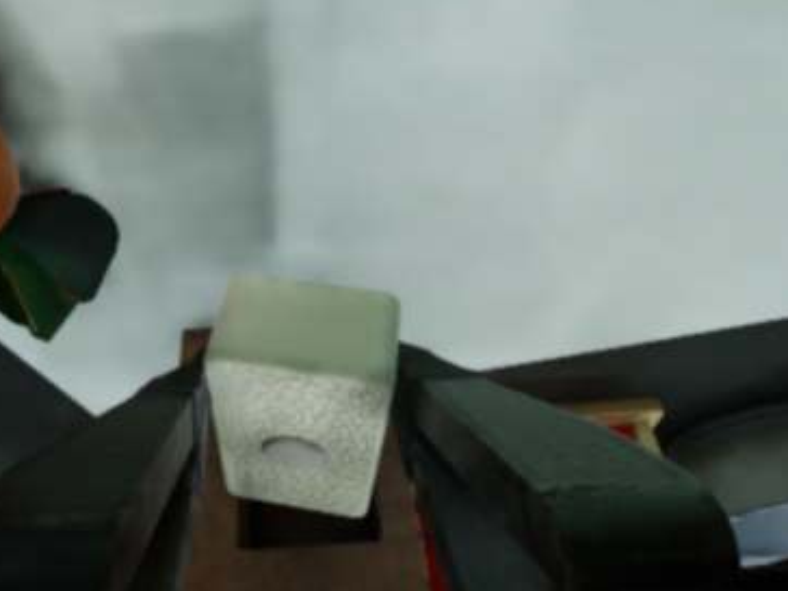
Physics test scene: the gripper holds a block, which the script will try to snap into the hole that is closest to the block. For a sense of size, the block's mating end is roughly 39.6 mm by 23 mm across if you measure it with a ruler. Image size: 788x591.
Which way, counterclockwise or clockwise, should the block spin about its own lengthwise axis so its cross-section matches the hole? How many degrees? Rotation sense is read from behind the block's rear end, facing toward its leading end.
counterclockwise, 13°

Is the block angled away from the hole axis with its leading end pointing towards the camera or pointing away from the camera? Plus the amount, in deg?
towards, 2°

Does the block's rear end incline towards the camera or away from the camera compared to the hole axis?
away

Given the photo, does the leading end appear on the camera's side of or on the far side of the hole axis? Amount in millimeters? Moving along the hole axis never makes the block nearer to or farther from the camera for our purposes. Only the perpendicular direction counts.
far side, 0.3 mm

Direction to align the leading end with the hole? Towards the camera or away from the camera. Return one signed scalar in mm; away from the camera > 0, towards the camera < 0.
-0.3

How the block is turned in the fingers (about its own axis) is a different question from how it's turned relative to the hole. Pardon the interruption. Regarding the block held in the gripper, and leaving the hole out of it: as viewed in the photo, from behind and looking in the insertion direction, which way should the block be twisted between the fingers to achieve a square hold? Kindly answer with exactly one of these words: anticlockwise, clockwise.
anticlockwise

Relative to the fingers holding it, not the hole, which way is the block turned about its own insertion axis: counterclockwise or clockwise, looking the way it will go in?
Clockwise

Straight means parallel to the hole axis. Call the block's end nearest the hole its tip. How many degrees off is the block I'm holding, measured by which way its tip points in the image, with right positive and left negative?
-4°

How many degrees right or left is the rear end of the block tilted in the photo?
4° right.

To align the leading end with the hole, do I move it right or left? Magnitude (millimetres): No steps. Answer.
left, 0.2 mm
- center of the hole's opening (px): (307, 497)
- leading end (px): (302, 467)
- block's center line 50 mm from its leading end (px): (299, 377)
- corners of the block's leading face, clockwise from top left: (249, 420), (370, 440), (361, 520), (229, 496)
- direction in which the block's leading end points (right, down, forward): [0.02, 0.70, 0.72]
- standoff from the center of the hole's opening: 25.1 mm
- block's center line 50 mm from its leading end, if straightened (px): (287, 388)
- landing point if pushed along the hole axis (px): (307, 496)
